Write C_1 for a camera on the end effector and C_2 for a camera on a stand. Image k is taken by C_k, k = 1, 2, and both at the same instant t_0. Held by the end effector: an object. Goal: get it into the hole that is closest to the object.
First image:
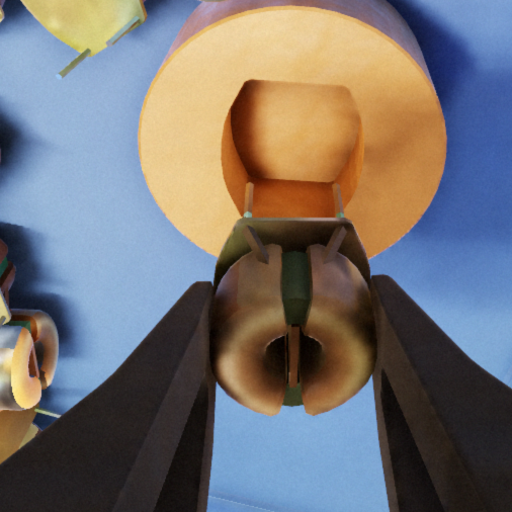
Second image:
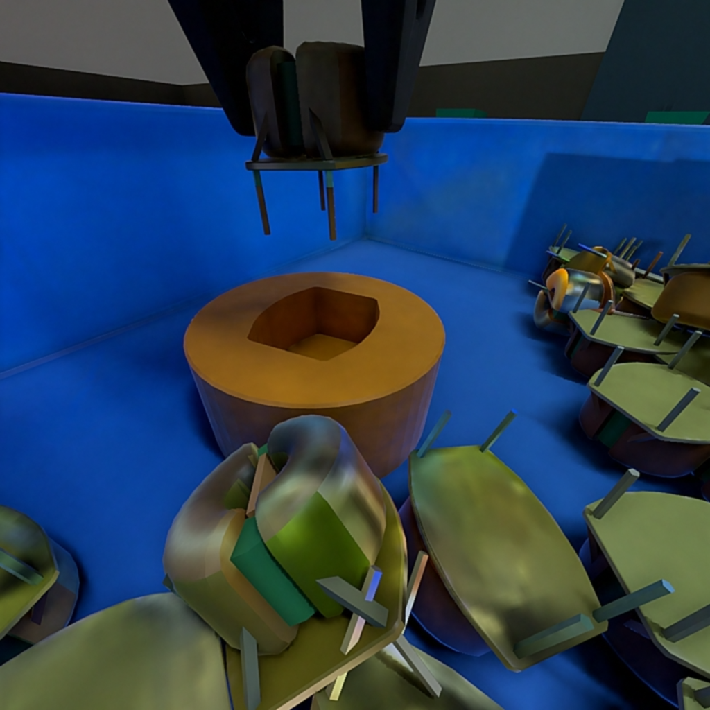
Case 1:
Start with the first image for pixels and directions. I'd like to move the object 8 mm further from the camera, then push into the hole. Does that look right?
Not yet. That move goes the wrong way. Swing the object's back end 3.3° to the left, pivoting on its leading end. Shift the object 8 mm nearer to the camera. Then slide it straight in.
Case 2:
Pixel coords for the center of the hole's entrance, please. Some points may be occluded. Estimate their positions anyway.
[292, 155]
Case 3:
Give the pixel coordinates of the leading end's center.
[290, 248]
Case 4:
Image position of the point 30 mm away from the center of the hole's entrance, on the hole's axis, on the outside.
[286, 240]
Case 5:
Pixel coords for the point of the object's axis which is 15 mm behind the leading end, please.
[292, 301]
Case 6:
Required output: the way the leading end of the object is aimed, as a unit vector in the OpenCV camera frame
[-0.05, -0.44, 0.90]
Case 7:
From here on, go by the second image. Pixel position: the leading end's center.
[327, 222]
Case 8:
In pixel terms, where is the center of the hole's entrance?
[319, 316]
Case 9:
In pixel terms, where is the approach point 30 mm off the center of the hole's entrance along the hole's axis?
[314, 189]
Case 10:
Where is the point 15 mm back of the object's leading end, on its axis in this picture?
[322, 148]
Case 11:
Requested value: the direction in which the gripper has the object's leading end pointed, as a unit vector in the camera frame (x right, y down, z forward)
[0.02, 0.81, 0.58]
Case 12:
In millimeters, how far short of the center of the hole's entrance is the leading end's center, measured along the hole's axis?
22 mm
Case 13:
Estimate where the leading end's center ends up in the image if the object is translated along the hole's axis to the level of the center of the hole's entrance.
[329, 304]
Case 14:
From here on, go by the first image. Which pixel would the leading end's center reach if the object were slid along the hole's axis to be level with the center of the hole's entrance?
[294, 186]
